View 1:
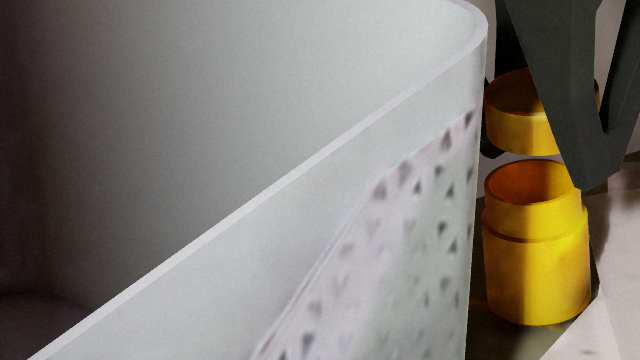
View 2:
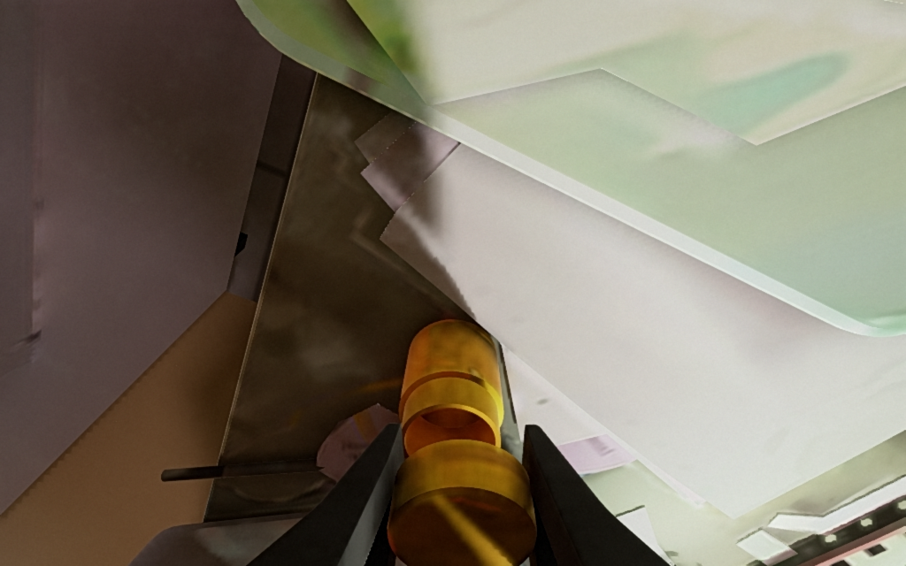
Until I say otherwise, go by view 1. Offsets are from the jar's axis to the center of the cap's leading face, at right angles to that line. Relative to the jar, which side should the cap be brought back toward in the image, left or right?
Left
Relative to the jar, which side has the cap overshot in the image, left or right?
Right
